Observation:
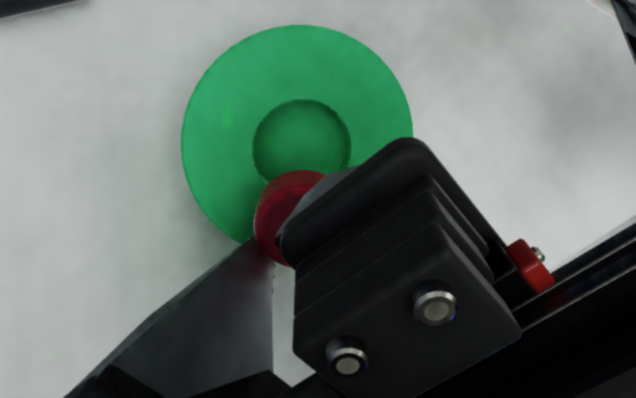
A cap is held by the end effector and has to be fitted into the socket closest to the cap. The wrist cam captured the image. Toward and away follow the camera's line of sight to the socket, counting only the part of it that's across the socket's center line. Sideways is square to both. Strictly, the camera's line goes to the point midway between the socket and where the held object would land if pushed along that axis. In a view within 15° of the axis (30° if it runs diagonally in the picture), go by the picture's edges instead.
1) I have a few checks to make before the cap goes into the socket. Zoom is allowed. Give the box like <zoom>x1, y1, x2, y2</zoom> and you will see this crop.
<zoom>110, 38, 470, 398</zoom>
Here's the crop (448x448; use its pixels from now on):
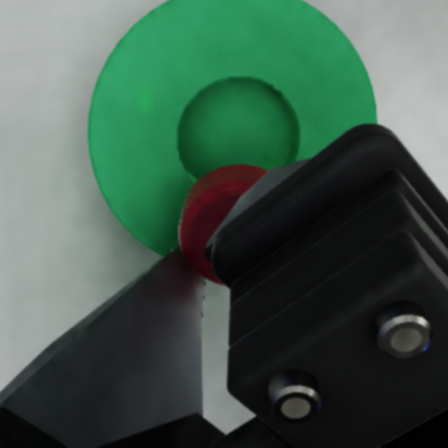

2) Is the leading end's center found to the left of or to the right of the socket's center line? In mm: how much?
10.1 mm left

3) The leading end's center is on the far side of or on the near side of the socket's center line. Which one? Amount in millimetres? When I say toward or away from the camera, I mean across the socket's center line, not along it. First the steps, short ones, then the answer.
Leading end at (240, 217), socket at (239, 139)
Gap along the axis ≈ 7.6 mm
Pushed straight in, it lands at (236, 208)
Its miss has a component of 57.8 px to the far side
Scale that way ≈ 3.5 px/mm
Offset = 57.8 / 3.5 = 16.5 mm
So: 16.5 mm to the far side

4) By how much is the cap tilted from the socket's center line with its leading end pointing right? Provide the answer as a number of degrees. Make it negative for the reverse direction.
14
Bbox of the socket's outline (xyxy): [176, 76, 299, 199]
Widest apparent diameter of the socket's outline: 125 px
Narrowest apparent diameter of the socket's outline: 121 px
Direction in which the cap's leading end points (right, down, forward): [0.00, -0.46, 0.89]
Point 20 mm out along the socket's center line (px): (252, 157)
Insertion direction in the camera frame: [-0.18, -0.30, 0.94]
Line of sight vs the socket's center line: 15°
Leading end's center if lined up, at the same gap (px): (243, 145)
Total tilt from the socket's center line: 14°
